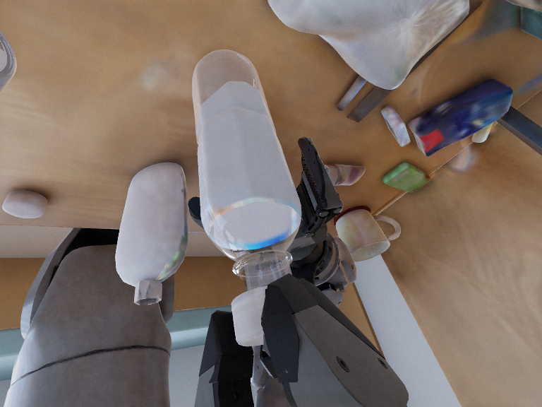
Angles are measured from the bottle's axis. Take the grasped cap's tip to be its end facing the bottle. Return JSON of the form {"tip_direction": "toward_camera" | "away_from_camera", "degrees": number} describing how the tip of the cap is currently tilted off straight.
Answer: {"tip_direction": "away_from_camera", "degrees": 3.8}
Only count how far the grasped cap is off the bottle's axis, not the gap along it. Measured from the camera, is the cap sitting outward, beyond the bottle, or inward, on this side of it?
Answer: Inward
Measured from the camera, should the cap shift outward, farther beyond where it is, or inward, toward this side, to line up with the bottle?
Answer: Outward
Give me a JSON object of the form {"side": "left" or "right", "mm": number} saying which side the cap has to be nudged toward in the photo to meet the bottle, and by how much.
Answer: {"side": "right", "mm": 5}
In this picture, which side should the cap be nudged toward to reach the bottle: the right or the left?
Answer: It should be nudged toward the right.
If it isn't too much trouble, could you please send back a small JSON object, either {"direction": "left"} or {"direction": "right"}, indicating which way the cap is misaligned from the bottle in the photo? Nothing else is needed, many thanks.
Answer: {"direction": "left"}
